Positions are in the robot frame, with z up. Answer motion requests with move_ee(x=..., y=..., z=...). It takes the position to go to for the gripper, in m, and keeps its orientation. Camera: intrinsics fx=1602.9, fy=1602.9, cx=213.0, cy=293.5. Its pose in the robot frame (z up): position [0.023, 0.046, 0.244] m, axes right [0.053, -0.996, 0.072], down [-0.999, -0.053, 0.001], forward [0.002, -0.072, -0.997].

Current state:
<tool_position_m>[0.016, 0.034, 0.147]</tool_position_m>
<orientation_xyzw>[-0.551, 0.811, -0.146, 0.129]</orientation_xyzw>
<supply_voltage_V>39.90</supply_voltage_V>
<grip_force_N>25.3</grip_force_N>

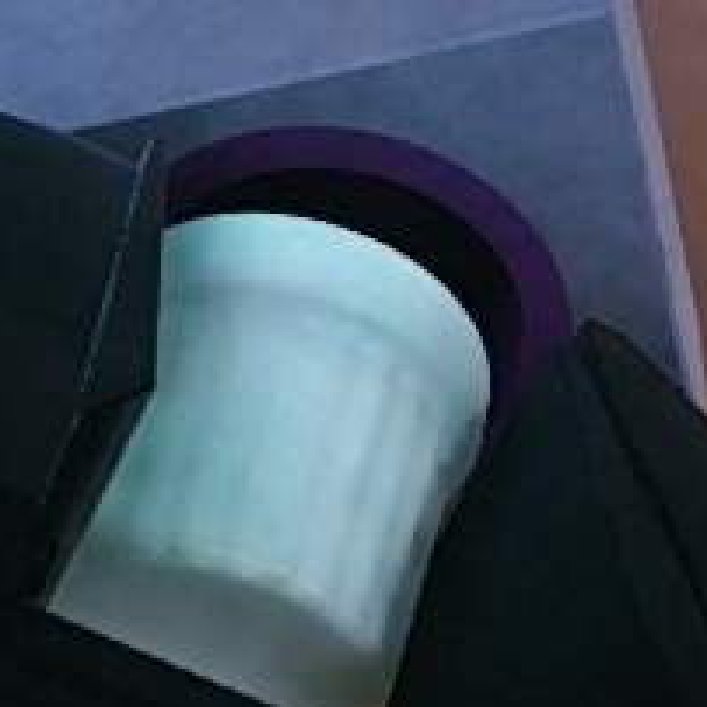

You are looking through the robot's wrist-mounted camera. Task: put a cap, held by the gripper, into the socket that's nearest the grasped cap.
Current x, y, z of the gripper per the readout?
[0.016, 0.034, 0.147]
